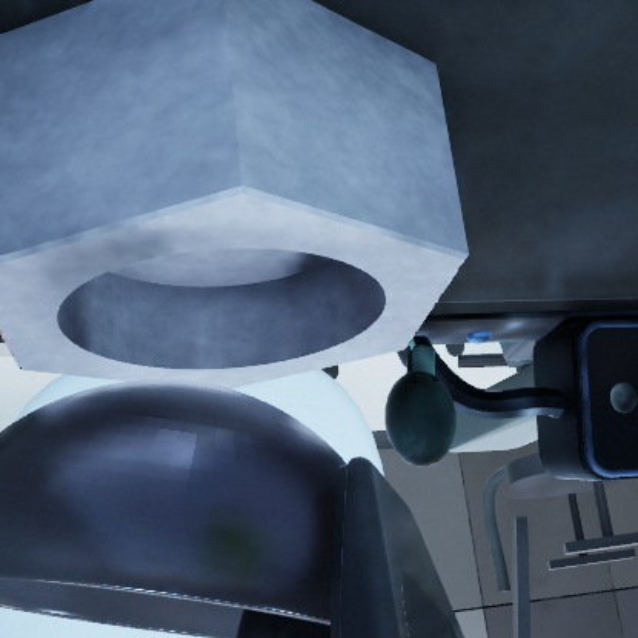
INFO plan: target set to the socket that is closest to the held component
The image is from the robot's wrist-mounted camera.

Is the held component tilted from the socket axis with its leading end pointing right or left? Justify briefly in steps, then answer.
Leading end at [206, 393]
20 mm back along its center line: [173, 560]
If it were straight, that would be at [219, 561]
The difference has a component of 45.8 px left
At about 9.15 px/mm, that's 45.8 / 9.15 = 5.0 mm
Its back end leans asin(5.0 / 20) = 14° that way, so its leading end points right
=> right
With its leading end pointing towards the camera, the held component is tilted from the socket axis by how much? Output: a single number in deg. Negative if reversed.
-2
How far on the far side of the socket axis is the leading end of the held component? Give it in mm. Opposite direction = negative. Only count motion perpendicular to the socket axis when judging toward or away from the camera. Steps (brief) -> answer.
Leading end at [206, 393], socket at [228, 318]
Gap along the axis ≈ 18.9 mm
Pushed straight in, it lands at [195, 249]
Its miss has a component of 70.1 px towards the camera
Scale that way ≈ 2.95 px/mm
Offset = 70.1 / 2.95 = 23.8 mm
=> -23.8
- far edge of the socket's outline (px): [230, 369]
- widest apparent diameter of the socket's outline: 329 px
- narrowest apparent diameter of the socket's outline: 119 px
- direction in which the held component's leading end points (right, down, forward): [0.11, -0.93, 0.35]
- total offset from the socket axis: 24.0 mm
